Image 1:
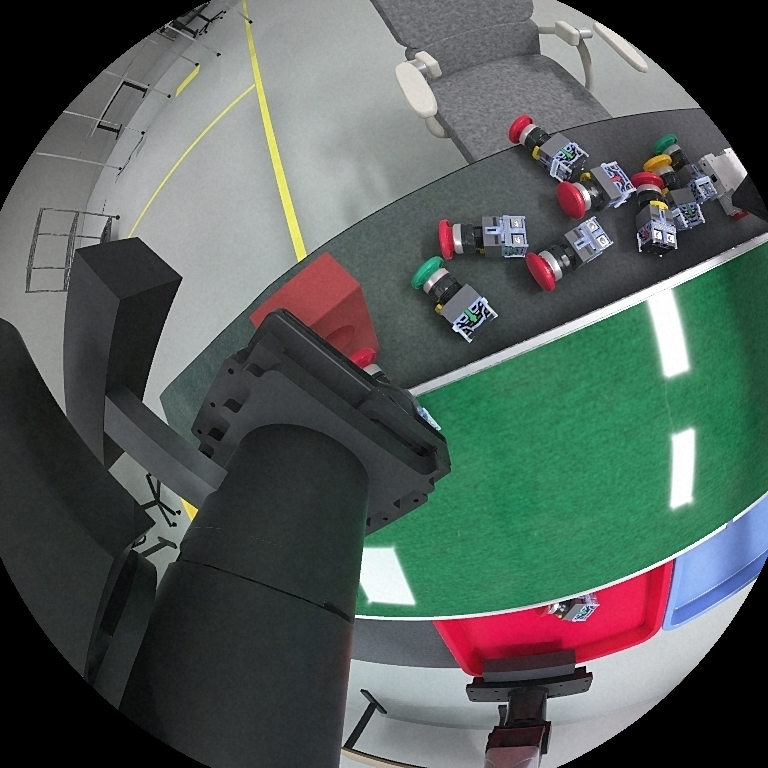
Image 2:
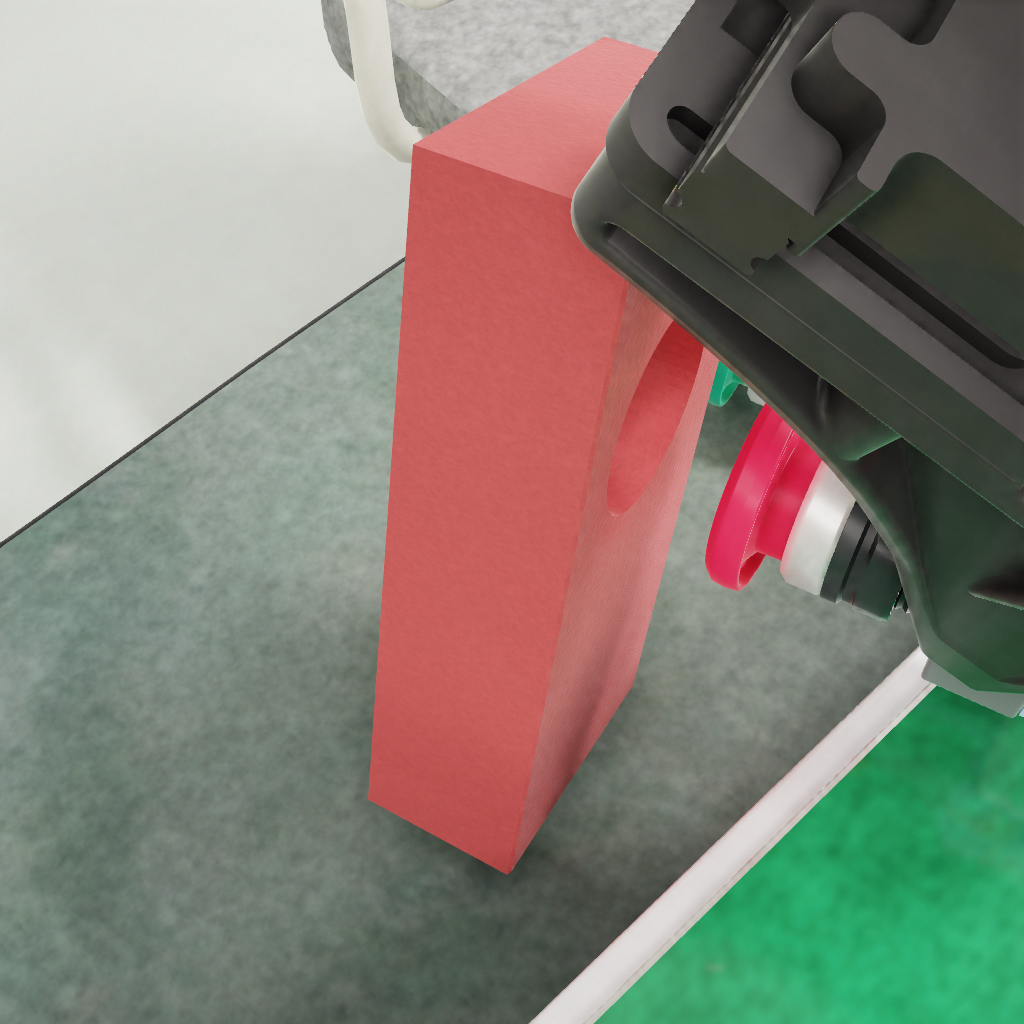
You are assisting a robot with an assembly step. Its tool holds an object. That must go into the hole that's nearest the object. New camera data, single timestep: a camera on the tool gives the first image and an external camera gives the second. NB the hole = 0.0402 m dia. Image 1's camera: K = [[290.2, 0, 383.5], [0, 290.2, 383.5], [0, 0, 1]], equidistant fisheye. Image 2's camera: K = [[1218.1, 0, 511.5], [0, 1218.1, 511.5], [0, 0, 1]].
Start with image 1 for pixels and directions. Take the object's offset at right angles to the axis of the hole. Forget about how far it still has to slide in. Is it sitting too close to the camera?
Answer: No
